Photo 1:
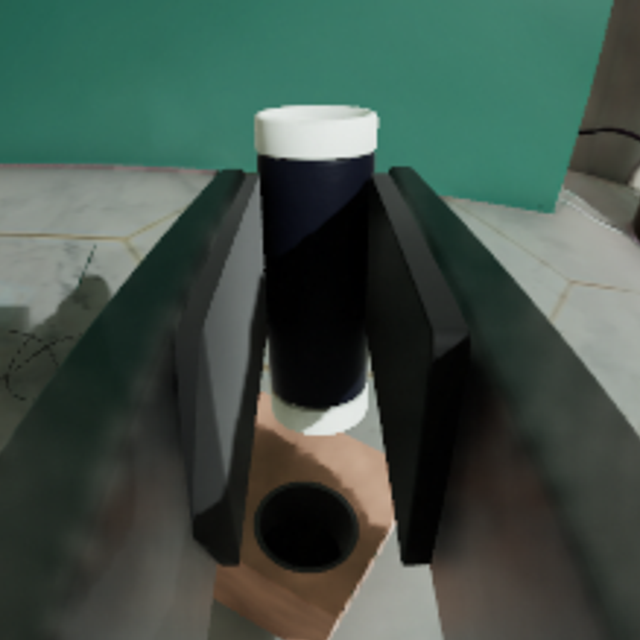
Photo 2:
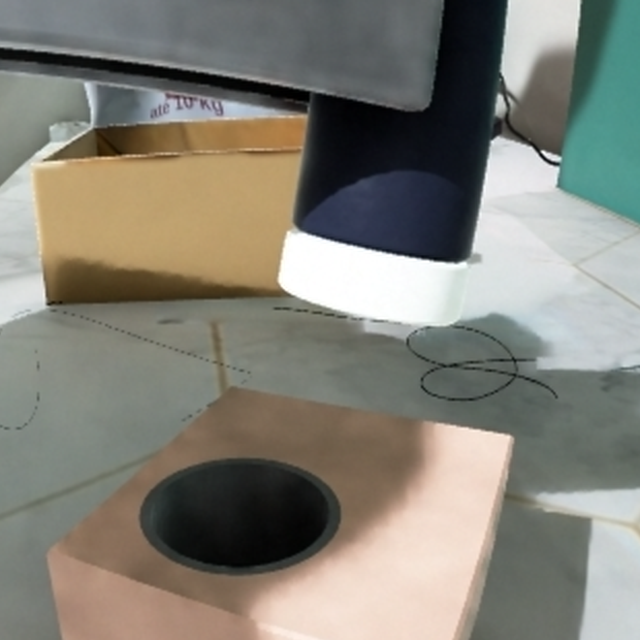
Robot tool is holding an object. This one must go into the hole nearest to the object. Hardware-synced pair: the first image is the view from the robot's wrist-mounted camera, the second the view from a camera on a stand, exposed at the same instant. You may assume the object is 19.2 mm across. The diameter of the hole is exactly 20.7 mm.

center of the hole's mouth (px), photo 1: (306, 525)
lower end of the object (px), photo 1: (319, 406)
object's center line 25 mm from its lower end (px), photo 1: (317, 293)
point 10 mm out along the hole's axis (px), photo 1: (311, 502)
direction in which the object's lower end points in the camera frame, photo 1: [0.00, 0.85, 0.53]
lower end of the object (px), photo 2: (369, 301)
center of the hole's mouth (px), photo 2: (240, 510)
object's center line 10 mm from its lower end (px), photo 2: (386, 206)
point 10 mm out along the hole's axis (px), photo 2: (239, 435)
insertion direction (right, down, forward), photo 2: [0.08, 0.93, 0.35]
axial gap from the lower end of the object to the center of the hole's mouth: 24.7 mm
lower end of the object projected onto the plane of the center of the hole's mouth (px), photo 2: (357, 501)
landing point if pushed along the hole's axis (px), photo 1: (306, 473)
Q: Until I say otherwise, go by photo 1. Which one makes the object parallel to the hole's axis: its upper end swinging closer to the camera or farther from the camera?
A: closer
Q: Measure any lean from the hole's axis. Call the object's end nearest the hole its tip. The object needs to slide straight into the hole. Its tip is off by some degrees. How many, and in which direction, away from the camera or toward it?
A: 11 degrees, toward the camera.
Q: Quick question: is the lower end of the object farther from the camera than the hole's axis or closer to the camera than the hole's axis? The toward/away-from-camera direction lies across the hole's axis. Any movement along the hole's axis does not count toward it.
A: farther
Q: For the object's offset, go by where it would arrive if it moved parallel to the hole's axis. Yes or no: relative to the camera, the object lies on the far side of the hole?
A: Yes
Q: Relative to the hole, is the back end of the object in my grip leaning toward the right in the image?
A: No
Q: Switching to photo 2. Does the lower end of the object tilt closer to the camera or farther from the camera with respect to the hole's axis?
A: closer
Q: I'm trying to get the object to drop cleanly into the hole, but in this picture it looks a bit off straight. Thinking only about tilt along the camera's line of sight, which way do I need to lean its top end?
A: Toward the camera
